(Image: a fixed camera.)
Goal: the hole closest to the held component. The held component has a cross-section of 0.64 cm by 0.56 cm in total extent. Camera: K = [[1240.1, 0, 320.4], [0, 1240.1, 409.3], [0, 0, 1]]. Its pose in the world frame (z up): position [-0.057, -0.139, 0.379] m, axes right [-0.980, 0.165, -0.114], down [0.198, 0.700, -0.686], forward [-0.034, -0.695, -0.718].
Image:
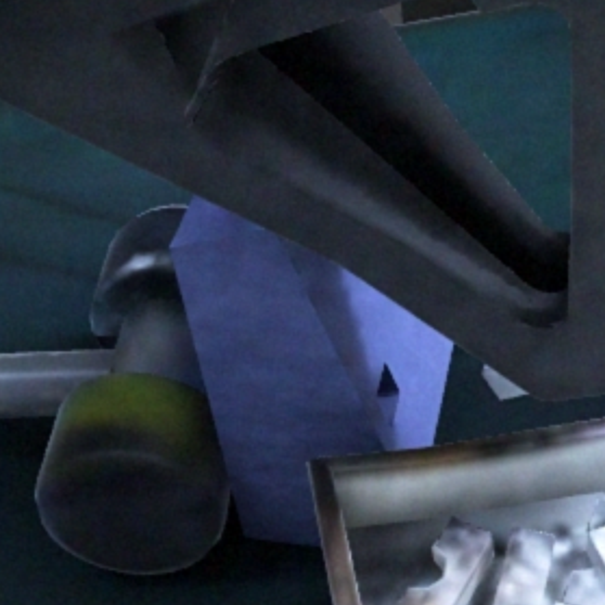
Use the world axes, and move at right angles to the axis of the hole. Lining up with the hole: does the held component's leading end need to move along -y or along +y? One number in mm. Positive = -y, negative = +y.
2
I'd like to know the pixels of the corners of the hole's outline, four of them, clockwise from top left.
[385, 360], [400, 392], [391, 430], [375, 397]
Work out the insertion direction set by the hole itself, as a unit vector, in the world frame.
[0.89, -0.36, -0.27]
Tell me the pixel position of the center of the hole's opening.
[388, 395]
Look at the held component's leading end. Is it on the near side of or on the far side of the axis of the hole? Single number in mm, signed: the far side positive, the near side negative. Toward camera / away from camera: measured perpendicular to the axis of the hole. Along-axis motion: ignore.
-6
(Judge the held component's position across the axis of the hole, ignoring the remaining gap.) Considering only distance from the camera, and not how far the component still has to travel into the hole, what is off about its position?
It is too close to the camera
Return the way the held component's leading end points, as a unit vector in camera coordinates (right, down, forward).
[-0.79, 0.21, 0.58]
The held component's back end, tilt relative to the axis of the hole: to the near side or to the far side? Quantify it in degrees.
Near side, 11°
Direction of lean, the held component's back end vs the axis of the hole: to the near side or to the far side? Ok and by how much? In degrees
Near side, 11°
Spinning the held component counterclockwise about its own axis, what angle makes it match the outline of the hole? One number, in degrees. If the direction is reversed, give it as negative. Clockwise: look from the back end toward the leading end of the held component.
0
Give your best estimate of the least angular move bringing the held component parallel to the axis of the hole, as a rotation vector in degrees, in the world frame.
[-4, -12, 4]
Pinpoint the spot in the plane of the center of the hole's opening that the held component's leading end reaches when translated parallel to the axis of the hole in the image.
[371, 385]
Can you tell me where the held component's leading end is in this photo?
[495, 369]
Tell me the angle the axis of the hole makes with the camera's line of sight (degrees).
69°
